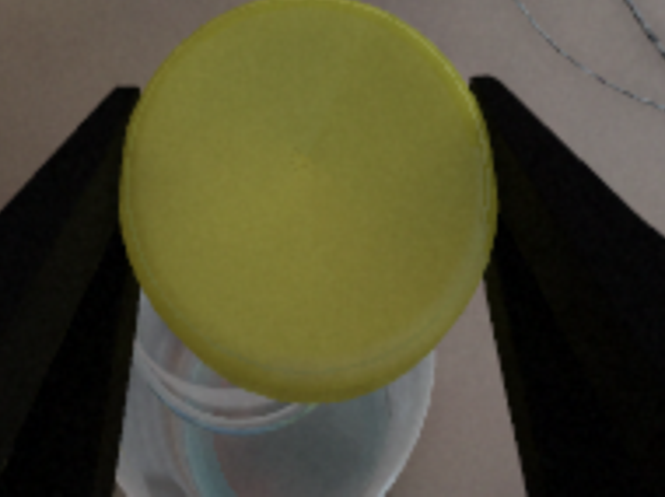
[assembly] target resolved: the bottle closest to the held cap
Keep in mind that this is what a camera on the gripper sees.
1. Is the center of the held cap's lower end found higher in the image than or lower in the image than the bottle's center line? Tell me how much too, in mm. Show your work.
Leading end at (307, 203), bottle at (229, 243)
Gap along the axis ≈ 26.0 mm
Pushed straight on, it lands at (313, 257)
Its miss has a component of 14.8 px toward the bottom of the picture
Scale that way ≈ 7.29 px/mm
Offset = 14.8 / 7.29 = 2.0 mm
So: 2.0 mm lower
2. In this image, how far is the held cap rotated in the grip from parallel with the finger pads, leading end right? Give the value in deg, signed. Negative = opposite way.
0
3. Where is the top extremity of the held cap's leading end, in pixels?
(303, 44)
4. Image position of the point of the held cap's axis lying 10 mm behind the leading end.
(306, 181)
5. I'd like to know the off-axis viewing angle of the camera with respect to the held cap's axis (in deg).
14
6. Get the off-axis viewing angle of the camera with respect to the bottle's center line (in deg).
15
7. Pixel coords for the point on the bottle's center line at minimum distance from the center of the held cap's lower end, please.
(209, 188)
